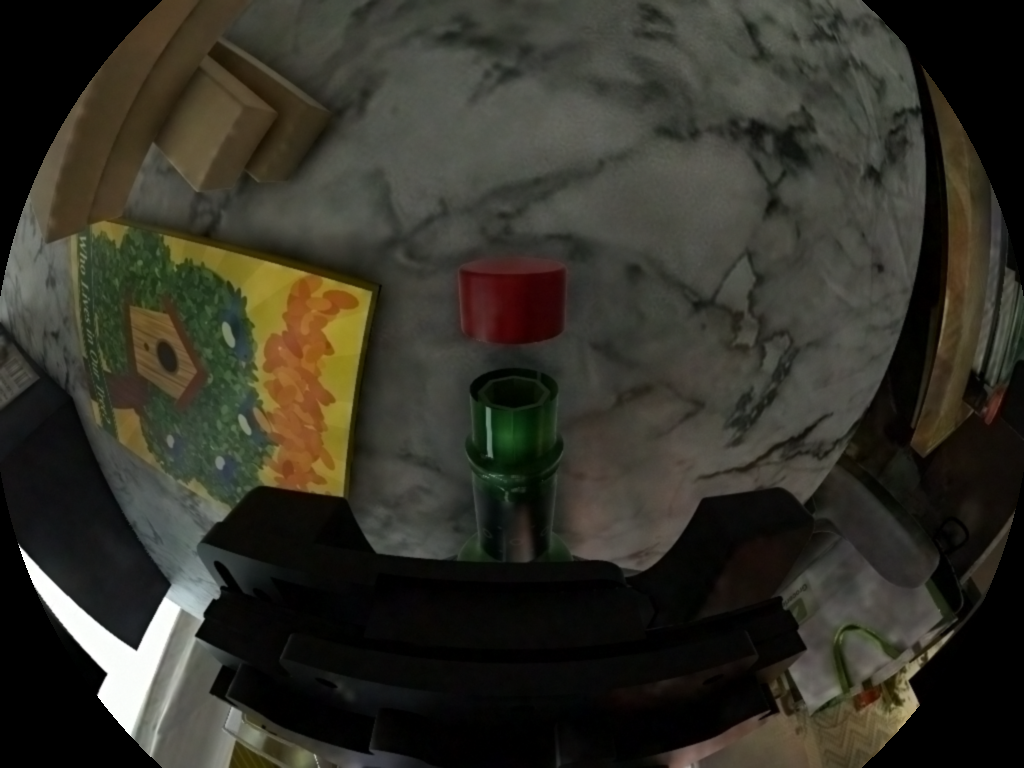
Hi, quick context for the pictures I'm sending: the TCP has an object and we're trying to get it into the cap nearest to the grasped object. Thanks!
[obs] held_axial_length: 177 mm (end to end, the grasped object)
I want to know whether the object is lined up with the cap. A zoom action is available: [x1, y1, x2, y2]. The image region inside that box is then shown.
[360, 260, 700, 600]
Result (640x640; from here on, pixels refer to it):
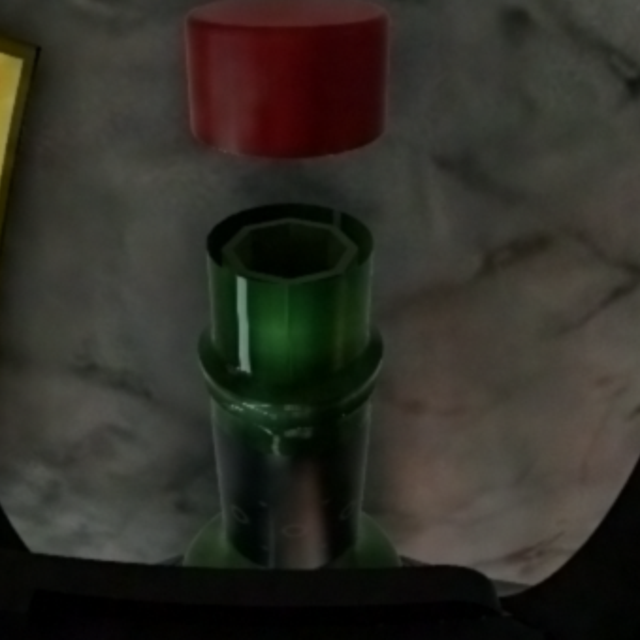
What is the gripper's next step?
Shift the object 1.6 mm to the near side. Then guide it straight in.
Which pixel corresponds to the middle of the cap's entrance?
(288, 122)
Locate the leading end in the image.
(289, 239)
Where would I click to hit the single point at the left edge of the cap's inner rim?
(194, 124)
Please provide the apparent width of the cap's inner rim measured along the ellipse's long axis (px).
188
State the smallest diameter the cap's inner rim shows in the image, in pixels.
62
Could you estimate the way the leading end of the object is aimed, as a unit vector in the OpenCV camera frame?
[-0.01, -0.88, -0.47]
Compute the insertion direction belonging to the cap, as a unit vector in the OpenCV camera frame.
[-0.01, -0.88, -0.48]
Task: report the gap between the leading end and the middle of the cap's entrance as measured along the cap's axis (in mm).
17.0
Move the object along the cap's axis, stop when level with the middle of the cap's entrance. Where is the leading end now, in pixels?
(288, 117)
